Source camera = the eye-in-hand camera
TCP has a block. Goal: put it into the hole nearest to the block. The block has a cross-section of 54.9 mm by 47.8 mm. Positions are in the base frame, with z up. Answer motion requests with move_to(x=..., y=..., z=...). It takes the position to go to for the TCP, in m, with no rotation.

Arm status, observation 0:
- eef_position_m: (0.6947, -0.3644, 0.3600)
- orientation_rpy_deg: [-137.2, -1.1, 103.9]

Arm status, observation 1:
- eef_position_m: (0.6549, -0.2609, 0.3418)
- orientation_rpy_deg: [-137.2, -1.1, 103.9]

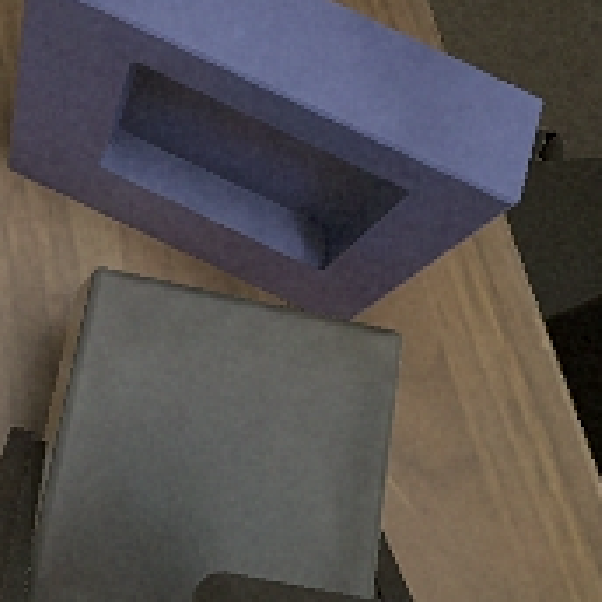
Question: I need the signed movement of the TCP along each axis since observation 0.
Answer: (-0.0398, 0.1035, -0.0182)
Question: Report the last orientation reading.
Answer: [-137.2, -1.1, 103.9]
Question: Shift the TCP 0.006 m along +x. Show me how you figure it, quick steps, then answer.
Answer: Now at (0.6549, -0.2609, 0.3418)
Move by (0.0060, 0.0000, 0.0000)
x: 0.6549 + 0.0060 = 0.6609
y: -0.2609 + 0.0000 = -0.2609
z: 0.3418 + 0.0000 = 0.3418
=> move_to(x=0.6609, y=-0.2609, z=0.3418)
